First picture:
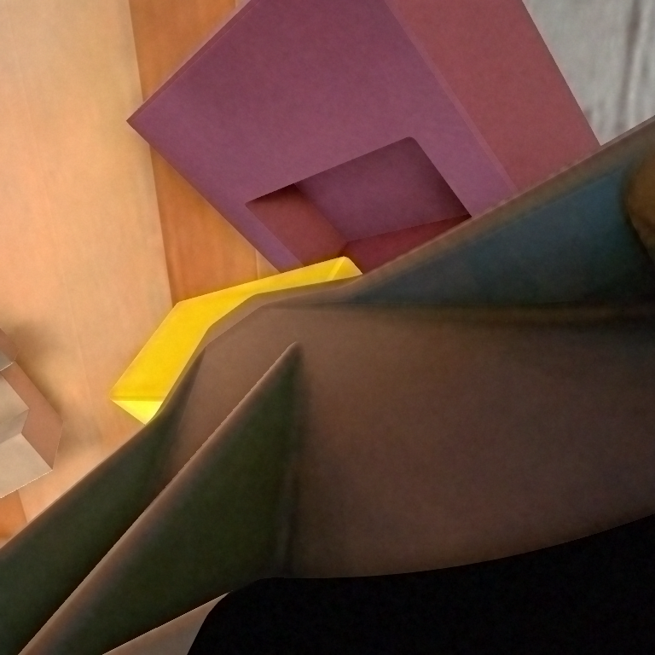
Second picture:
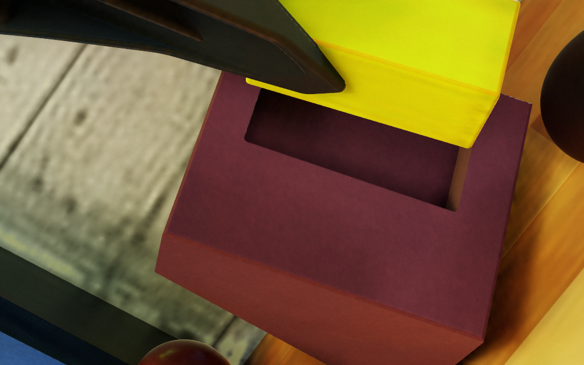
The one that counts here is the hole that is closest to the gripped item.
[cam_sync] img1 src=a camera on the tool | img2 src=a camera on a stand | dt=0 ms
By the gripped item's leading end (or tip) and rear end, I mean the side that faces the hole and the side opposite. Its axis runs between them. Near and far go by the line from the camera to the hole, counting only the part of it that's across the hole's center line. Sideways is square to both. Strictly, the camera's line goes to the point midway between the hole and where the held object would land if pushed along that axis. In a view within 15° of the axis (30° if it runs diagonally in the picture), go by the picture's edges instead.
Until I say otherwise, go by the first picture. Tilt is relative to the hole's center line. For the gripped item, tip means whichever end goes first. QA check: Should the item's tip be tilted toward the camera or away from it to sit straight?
The tip should be tilted 4.9° toward the camera.

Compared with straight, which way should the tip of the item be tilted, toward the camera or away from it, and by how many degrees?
Toward the camera, 4.9°

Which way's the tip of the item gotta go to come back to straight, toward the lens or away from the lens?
Toward

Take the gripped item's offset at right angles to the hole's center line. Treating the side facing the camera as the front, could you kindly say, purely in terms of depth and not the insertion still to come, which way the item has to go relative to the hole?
Toward the back

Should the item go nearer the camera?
No
